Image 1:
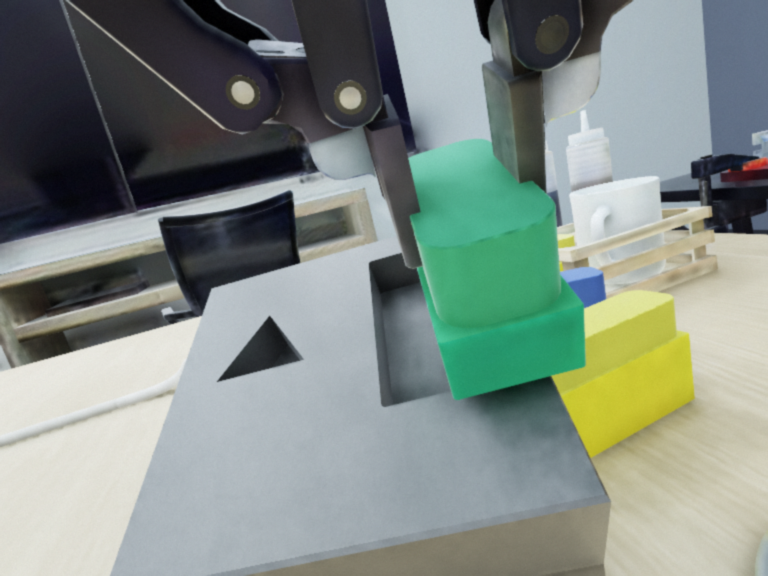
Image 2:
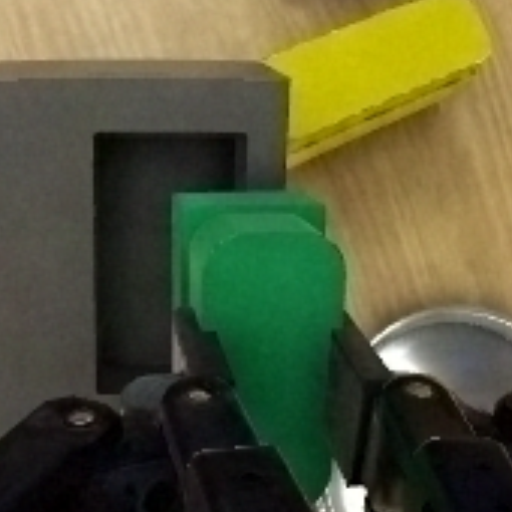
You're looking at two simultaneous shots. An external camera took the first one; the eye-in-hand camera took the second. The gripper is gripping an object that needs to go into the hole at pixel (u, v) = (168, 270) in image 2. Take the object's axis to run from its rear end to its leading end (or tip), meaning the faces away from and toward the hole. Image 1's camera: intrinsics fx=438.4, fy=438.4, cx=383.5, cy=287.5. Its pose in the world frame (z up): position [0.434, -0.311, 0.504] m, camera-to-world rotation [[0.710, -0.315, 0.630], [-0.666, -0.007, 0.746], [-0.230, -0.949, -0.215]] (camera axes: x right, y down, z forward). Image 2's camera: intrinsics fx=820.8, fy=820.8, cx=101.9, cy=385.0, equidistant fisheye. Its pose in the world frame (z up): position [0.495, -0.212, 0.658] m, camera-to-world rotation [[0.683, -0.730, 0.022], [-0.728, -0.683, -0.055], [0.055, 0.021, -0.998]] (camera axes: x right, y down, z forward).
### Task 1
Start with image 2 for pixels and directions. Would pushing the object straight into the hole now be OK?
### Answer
No. Tilt the object's rear end 2 degrees to the left and 5 degrees further from the camera, pivoting on its leading end. Shift the object 12.1 mm to the left and 16.0 mm nearer to the camera. Then push it straight in.
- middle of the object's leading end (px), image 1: (483,305)
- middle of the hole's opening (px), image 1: (426,307)
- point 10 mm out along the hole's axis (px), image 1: (419,285)
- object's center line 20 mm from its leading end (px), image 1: (472,247)
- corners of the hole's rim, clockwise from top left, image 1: (368,261), (457,236), (512,376), (381,407)
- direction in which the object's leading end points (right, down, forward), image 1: [0.27, 0.79, 0.54]
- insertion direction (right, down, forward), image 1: [0.27, 0.73, 0.62]
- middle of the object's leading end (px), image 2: (238,322)
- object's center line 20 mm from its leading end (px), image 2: (253,350)
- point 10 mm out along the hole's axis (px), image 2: (172,285)
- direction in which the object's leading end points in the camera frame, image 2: [-0.01, -0.38, 0.93]
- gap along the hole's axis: 5.6 mm
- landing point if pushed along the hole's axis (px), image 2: (234,313)
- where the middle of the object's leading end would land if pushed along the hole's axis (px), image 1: (485,318)
